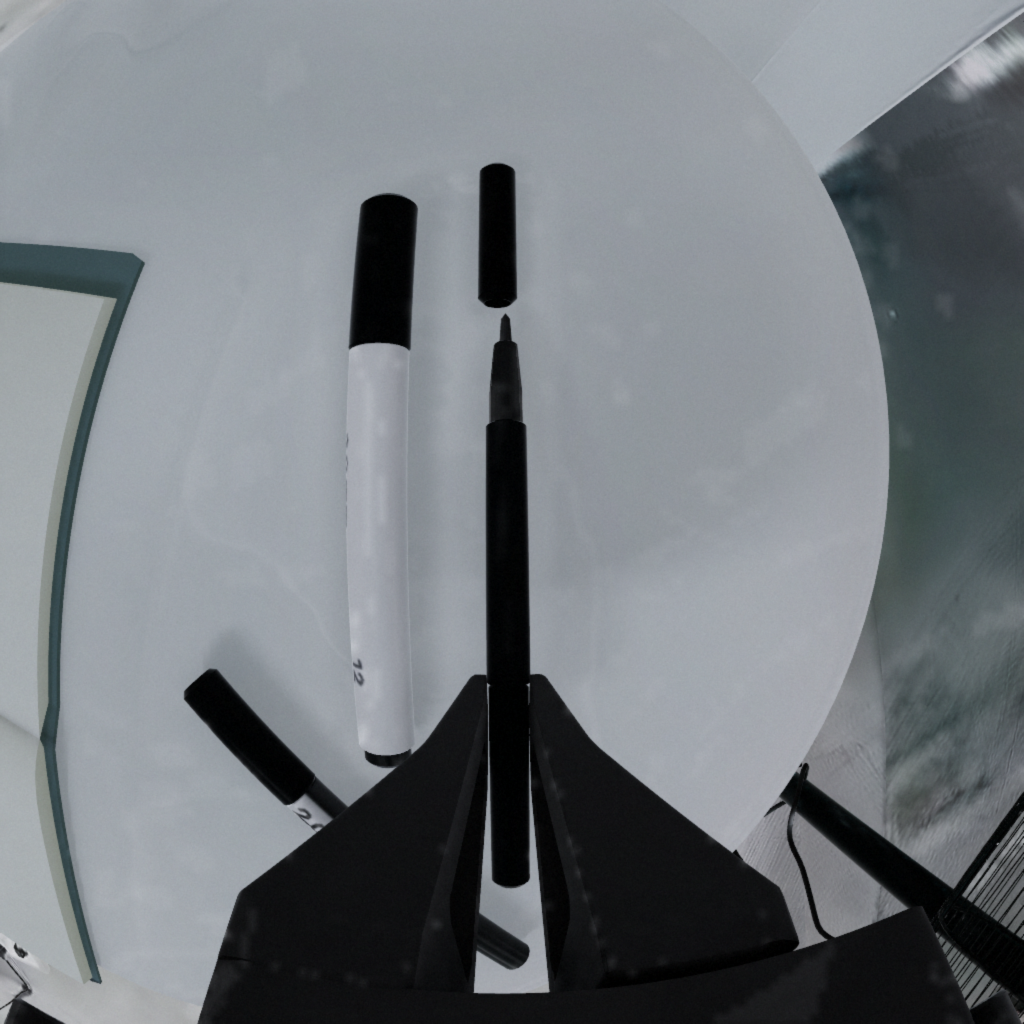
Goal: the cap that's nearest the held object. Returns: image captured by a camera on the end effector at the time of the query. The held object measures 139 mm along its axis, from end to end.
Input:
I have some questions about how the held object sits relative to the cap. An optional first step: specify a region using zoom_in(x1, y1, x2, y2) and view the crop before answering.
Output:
zoom_in(420, 270, 570, 420)
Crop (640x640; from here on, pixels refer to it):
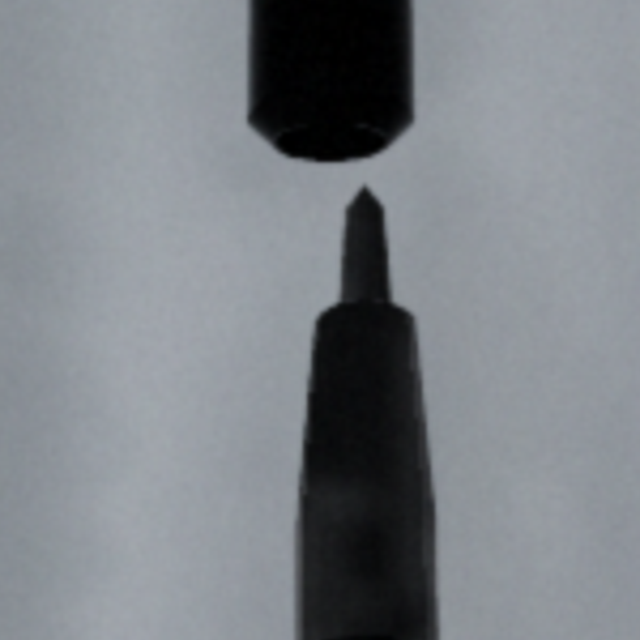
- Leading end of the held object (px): x=364, y=183
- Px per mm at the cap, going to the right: 16.5

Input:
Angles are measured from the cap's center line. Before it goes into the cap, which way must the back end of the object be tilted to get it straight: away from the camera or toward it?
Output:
The back end must be tilted 14° away from the camera.
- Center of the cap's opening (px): x=331, y=142
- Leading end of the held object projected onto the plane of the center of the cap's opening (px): x=364, y=138
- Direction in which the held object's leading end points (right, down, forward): [-0.01, -0.98, 0.20]

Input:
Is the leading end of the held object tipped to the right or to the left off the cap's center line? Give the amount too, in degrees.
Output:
0 degrees
